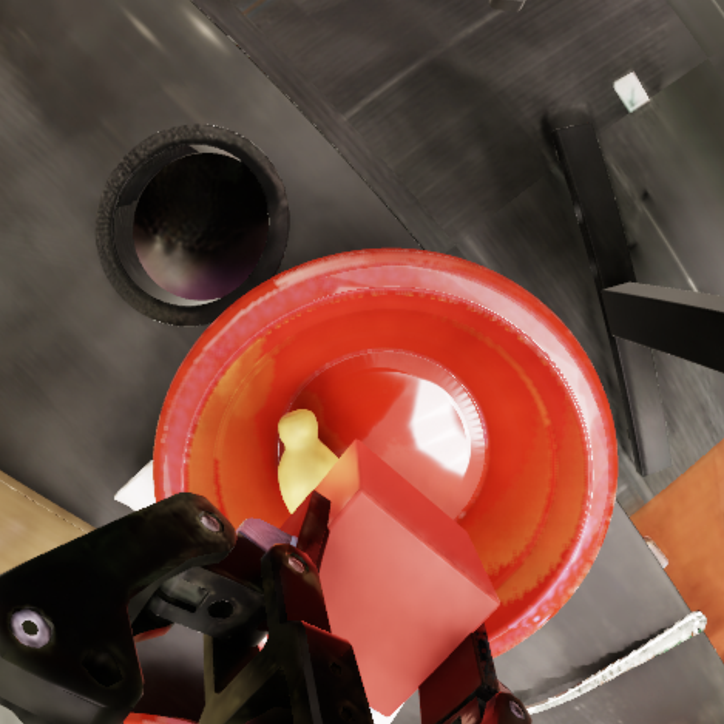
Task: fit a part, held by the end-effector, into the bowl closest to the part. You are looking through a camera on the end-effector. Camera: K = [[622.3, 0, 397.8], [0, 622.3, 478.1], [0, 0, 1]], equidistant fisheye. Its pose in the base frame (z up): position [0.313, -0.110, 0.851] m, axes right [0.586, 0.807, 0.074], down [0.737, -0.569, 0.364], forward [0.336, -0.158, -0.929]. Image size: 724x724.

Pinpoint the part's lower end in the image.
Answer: x=367, y=540

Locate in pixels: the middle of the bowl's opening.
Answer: x=388, y=503

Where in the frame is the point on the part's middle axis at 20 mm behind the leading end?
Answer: x=369, y=568

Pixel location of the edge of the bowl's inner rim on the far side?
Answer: x=405, y=665

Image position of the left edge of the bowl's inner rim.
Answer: x=189, y=524

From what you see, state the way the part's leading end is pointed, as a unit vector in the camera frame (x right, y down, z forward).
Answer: [-0.07, -0.32, 0.95]

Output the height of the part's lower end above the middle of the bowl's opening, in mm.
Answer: 26.3

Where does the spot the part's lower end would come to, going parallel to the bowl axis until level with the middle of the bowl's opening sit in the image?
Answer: x=365, y=507

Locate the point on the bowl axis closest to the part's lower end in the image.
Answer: x=393, y=536

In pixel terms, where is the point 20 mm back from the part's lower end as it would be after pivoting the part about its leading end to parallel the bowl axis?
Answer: x=369, y=571

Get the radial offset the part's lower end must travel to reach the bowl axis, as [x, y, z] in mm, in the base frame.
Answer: [4.1, 7.5, 0.0]

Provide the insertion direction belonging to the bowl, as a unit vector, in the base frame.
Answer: [0.00, 0.00, -1.00]

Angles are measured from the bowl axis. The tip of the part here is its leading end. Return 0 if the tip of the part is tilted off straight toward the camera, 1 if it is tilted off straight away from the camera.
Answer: 1

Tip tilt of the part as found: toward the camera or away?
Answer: As found, the tip is tilted 3° away from the camera.

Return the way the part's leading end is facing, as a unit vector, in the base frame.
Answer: [0.04, -0.02, -1.00]

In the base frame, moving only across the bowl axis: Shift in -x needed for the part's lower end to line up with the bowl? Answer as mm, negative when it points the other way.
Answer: -4.1

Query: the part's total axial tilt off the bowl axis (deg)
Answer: 3
